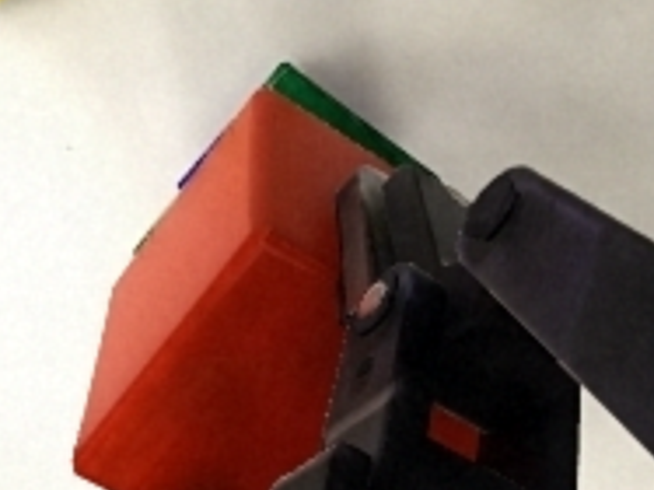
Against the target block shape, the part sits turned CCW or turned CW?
CCW

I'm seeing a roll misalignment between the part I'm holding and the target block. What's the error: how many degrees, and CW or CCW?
6° CCW

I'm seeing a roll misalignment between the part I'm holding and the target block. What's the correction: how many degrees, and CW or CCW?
6° CW

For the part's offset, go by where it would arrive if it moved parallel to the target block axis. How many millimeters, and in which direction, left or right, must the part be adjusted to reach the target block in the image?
2.0 mm, right

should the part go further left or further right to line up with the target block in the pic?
further right

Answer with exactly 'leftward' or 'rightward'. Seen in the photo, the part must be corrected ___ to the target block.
rightward

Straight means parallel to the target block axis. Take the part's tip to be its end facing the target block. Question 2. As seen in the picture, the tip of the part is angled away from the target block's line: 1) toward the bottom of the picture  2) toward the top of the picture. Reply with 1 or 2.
2

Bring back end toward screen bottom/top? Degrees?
Toward screen top, 20°
